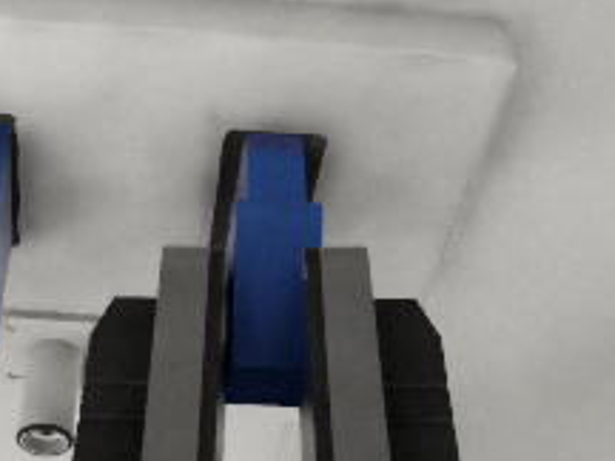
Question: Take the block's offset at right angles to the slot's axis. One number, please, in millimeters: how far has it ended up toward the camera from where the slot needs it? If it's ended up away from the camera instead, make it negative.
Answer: +5.8 mm
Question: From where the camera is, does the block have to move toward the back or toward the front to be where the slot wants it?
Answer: back
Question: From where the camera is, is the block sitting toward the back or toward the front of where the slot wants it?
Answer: front
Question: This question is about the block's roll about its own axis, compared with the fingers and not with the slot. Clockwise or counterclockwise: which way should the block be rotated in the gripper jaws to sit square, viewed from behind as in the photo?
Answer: Counterclockwise
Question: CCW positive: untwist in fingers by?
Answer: +6°
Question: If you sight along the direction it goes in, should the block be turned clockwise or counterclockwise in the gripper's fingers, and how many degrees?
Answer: Counterclockwise, 6 degrees
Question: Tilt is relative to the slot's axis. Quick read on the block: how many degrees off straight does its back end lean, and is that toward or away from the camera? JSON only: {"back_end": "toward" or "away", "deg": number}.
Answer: {"back_end": "away", "deg": 10}
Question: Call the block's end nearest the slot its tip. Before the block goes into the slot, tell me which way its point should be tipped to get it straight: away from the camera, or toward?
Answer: Away
